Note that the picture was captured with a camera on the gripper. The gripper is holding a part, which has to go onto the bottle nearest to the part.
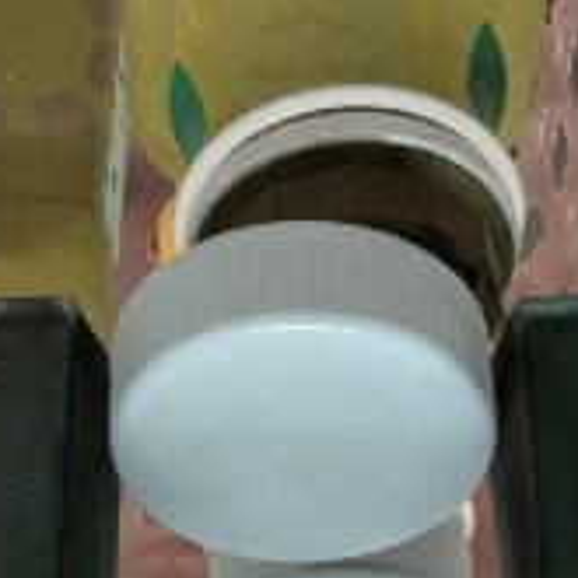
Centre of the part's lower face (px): (299, 360)
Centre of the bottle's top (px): (356, 325)
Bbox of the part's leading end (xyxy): [111, 219, 488, 474]
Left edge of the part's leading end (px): (113, 371)
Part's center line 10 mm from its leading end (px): (301, 434)
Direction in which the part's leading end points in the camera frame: [0.01, -0.73, 0.68]
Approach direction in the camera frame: [0.00, -0.74, 0.67]
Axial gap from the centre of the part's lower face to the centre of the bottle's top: 11 mm
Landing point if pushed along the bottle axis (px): (295, 284)
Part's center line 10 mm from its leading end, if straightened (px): (302, 435)
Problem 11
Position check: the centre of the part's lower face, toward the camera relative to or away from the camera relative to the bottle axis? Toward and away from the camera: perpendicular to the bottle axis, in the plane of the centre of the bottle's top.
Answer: Toward
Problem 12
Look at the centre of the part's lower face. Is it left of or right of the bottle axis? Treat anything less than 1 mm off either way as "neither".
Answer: Left
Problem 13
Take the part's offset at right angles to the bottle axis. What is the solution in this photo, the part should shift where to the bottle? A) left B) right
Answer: B
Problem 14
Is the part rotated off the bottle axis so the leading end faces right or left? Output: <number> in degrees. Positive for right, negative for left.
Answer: 0
